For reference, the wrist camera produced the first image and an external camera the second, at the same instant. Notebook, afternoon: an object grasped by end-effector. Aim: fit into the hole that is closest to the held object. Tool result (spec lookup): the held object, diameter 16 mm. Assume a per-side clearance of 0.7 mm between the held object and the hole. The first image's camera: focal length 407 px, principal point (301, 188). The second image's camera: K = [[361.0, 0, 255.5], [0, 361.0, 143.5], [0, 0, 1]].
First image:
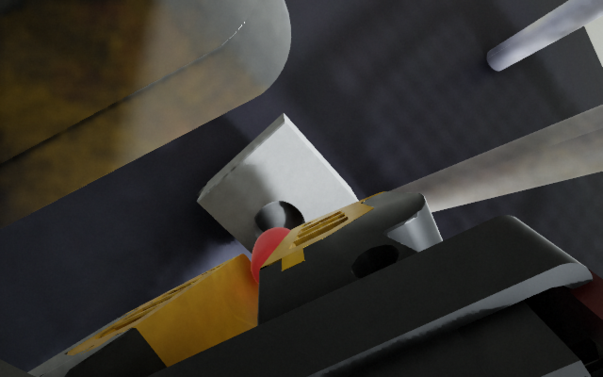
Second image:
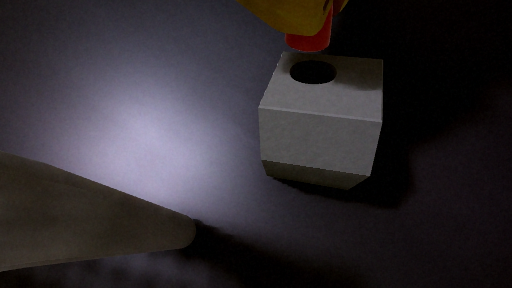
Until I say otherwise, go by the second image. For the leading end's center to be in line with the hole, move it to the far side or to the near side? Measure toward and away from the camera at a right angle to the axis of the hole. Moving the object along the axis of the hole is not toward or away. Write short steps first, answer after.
The second image: leading end at (306, 41), hole at (313, 71)
The first image: leading end at (279, 250), hole at (279, 225)
Let g be the gap along the axis, d the offset away from the second image's camera, and s the offset to the right in the second image
s ≈ -2.9 mm
In the second image it looks 10.5 mm out along the axis: 0.87 g + 0.5 d + 0.01 s = 10.5
In the first image it looks -0.1 mm across the axis (right is positive): -0.66 d - 0.75 s = -0.1
Solving: g = 10.1 mm, d = 3.4 mm
So: Near side

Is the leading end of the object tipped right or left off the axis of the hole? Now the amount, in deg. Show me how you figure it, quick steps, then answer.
Leading end at (306, 41)
10 mm back along its center line: (310, 14)
If it were straight, that would be at (308, 14)
The difference has a component of 2.3 px right
At about 2.95 px/mm, that's 2.3 / 2.95 = 0.8 mm
Its back end leans asin(0.8 / 10) = 5° that way, so its leading end points left
So: 5° left
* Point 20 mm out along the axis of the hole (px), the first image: (279, 251)
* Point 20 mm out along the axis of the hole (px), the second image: (316, 18)
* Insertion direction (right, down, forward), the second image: [0.05, 0.75, 0.66]
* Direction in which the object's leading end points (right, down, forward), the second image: [-0.03, 0.74, 0.67]
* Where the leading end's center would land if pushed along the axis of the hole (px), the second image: (305, 66)
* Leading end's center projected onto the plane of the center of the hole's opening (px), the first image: (279, 237)

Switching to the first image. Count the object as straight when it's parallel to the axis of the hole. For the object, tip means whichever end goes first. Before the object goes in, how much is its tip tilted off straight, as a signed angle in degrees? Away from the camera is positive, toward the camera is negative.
+3°
